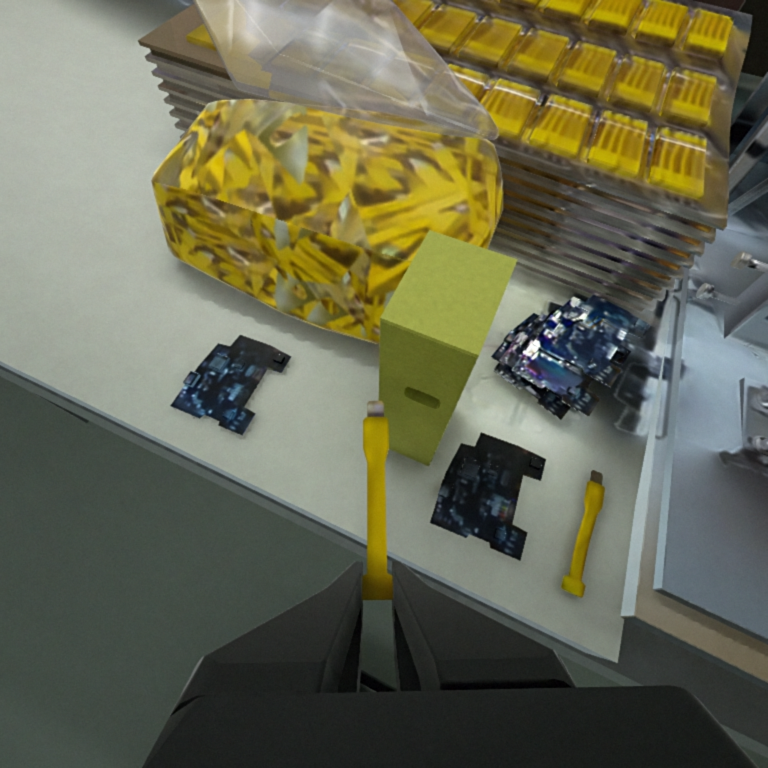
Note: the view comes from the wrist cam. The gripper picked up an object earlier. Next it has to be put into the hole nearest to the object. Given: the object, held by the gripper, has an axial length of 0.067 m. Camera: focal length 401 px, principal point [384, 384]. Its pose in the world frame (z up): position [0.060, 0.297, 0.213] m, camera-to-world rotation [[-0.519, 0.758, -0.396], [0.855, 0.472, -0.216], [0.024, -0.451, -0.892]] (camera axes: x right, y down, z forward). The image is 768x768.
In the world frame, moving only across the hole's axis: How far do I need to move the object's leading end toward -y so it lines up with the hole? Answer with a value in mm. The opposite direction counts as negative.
-15
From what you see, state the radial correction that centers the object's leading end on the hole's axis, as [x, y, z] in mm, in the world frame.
[-1.9, 15.3, -4.3]
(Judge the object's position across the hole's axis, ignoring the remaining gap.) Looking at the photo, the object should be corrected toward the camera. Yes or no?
No
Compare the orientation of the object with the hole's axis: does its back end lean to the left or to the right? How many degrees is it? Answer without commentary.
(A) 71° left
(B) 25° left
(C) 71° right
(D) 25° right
D
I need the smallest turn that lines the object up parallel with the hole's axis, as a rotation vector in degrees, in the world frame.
[0, 0, -25]
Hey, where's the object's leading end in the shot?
[375, 401]
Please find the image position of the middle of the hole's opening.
[422, 398]
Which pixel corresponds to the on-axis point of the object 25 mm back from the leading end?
[376, 465]
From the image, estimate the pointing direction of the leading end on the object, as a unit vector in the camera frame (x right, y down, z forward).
[-0.02, -0.89, 0.45]
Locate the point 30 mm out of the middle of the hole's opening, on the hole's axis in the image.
[391, 465]
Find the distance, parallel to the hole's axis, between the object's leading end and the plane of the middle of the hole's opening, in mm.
11 mm
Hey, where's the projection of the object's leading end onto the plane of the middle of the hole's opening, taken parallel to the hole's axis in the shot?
[387, 378]
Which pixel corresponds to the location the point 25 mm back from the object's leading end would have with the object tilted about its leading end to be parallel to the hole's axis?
[346, 459]
